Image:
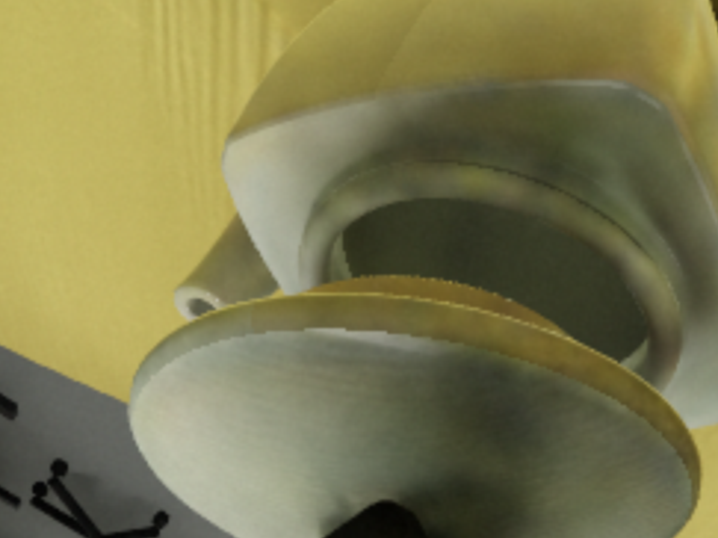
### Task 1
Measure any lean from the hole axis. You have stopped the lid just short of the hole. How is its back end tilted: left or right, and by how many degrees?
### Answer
Right, 9.2°
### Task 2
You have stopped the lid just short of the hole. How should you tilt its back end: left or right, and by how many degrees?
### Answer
Left, 9.2°
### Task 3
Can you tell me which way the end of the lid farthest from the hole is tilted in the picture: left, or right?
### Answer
Right
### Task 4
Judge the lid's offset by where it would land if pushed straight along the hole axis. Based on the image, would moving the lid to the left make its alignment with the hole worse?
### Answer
Yes
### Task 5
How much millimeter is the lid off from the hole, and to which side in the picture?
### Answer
4 mm to the left
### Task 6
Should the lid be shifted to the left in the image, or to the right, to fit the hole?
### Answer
It should be shifted to the right.
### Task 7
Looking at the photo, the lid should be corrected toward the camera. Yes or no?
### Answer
No
